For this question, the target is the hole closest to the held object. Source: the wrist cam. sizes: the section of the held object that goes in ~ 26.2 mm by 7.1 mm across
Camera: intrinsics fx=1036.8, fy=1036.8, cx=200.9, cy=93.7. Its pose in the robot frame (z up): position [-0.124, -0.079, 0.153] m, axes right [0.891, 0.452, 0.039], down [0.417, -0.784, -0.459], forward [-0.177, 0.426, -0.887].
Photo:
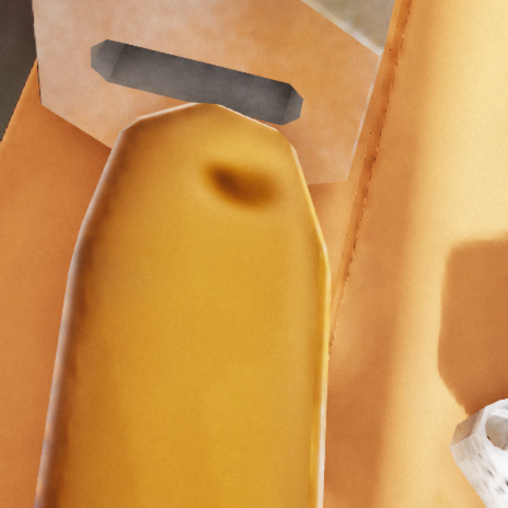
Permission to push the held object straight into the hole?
No. Swing the held object's rear end 9° left, pivoting on its leading end. Roll it 10° counterclockwise, as seen from its rear end. Move the held object 0.0047 m left and 0.0041 m away from the camera. Then guide it straight in.
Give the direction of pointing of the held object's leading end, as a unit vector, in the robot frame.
[-0.33, 0.91, -0.24]
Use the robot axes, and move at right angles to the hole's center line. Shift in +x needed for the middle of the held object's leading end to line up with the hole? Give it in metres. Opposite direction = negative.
-0.0049
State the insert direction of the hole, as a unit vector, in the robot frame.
[-0.18, 0.96, -0.23]
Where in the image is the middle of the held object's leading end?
[224, 114]
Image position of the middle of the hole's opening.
[194, 82]
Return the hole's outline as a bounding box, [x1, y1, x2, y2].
[90, 41, 303, 123]
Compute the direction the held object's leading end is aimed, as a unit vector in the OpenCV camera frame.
[0.11, -0.74, 0.66]
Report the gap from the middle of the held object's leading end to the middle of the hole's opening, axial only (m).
0.0066 m
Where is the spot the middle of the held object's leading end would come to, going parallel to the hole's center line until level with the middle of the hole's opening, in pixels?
[238, 74]
